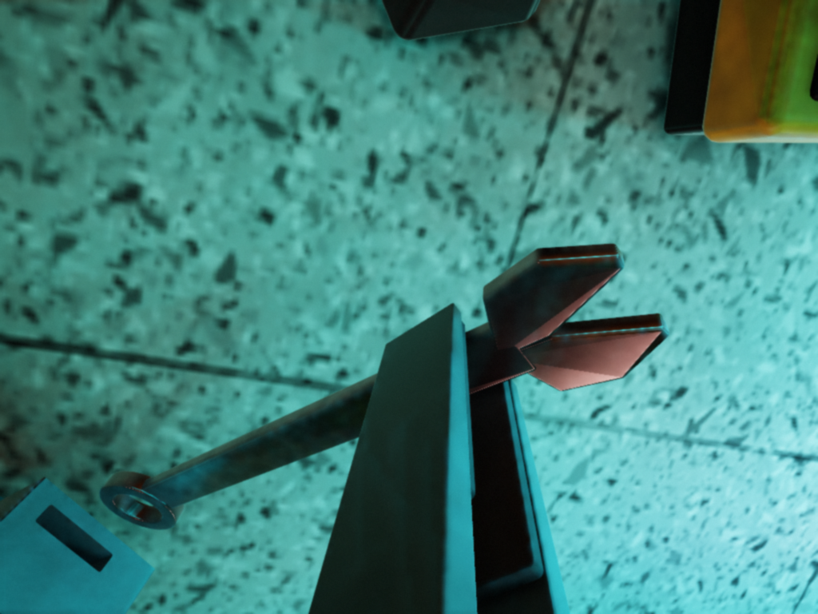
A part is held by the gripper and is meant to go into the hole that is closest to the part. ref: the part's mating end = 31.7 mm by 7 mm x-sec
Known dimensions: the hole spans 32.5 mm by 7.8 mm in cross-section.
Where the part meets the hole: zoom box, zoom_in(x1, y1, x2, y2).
zoom_in(0, 184, 430, 614)
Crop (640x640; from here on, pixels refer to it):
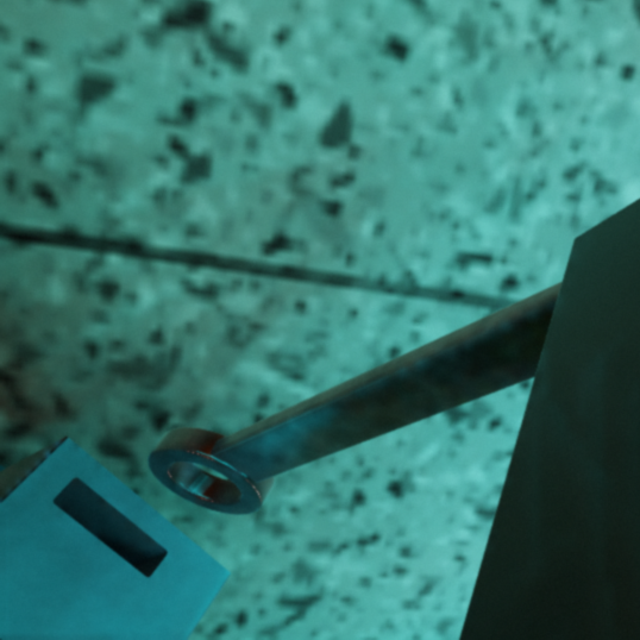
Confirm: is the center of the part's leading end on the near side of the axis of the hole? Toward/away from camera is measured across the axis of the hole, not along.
no
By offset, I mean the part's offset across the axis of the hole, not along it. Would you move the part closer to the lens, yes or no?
Yes
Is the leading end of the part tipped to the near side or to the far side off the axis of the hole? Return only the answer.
far side
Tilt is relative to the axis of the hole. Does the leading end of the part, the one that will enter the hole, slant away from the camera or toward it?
away
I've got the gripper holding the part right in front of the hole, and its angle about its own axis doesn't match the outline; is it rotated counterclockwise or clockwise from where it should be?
It's rotated 7° counterclockwise from where it should be.
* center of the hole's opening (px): (112, 527)
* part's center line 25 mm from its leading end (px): (229, 464)
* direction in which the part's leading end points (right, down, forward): [-0.76, 0.40, 0.51]
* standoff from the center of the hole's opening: 6.6 mm
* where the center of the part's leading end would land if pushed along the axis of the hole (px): (171, 489)
